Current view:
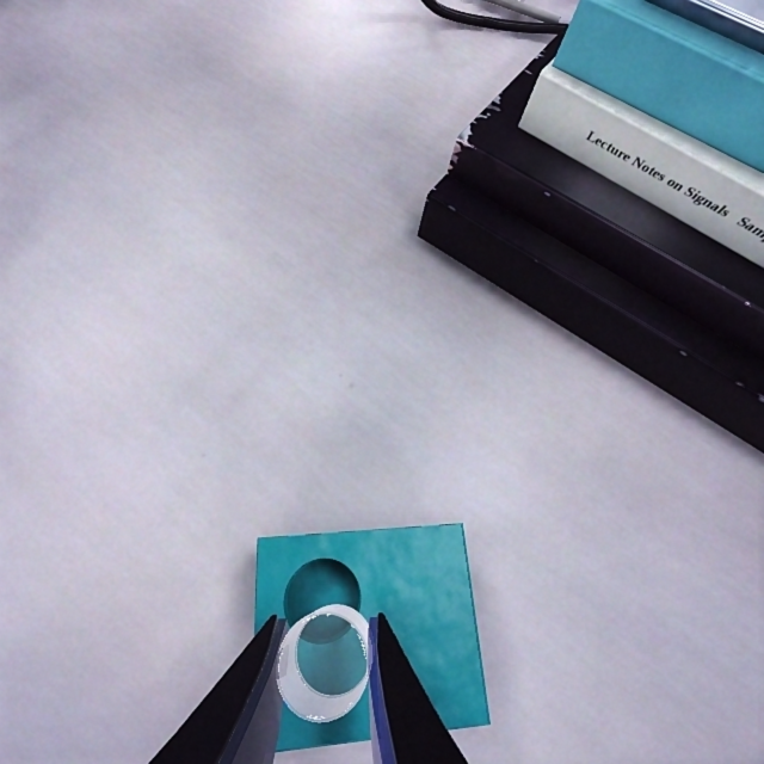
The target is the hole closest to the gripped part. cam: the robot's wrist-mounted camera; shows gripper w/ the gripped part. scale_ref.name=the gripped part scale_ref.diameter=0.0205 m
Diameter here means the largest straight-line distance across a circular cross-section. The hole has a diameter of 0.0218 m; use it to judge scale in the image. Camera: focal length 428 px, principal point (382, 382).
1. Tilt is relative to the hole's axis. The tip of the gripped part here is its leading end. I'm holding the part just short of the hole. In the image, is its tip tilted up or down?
Down
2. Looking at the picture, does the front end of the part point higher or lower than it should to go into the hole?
lower
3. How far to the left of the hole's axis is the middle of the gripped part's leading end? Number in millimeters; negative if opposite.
-3.9
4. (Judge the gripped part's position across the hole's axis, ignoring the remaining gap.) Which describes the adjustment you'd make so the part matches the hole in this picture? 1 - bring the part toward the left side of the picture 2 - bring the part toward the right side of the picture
1
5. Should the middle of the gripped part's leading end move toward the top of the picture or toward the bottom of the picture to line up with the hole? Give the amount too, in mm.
10.8 mm up
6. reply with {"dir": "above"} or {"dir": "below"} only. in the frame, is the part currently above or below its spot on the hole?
{"dir": "below"}
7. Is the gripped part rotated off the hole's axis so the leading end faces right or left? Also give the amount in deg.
5° right
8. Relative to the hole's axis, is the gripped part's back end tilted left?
yes
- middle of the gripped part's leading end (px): (334, 649)
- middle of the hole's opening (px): (322, 599)
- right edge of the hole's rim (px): (361, 599)
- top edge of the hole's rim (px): (324, 558)
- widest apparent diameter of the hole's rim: 87 px
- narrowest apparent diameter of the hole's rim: 77 px
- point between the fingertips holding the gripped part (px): (329, 633)
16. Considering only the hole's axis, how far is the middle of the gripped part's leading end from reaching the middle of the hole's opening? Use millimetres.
Unclear when looking along the axis: probably 0 to 14 mm. A look from the side would settle it.
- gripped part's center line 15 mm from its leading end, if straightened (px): (334, 662)
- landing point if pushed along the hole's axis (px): (334, 643)
